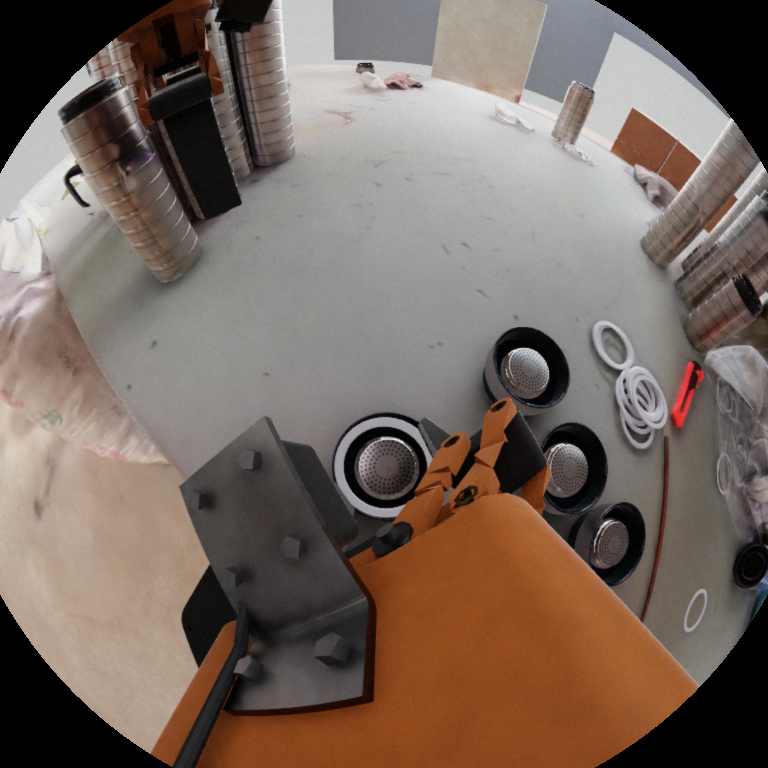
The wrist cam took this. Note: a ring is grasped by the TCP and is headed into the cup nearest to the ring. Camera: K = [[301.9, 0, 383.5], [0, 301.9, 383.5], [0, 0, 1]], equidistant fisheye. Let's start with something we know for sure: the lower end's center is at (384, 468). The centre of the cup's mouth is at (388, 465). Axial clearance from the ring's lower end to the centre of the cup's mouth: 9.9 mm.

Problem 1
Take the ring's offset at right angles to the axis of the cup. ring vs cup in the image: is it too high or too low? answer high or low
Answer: low

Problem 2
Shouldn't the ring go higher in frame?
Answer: Yes

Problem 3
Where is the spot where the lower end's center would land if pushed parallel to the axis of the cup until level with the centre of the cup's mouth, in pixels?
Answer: (384, 469)

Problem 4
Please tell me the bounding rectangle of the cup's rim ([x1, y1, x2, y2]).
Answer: [334, 414, 440, 518]

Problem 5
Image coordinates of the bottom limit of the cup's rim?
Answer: (388, 518)

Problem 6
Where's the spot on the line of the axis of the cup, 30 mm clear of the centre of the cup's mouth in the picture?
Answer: (391, 459)

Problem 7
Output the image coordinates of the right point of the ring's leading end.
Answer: (436, 469)

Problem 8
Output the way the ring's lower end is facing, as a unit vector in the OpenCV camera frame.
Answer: [0.13, 0.10, 0.99]

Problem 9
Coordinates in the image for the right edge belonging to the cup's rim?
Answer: (440, 464)

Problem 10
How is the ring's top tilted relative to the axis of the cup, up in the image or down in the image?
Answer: down
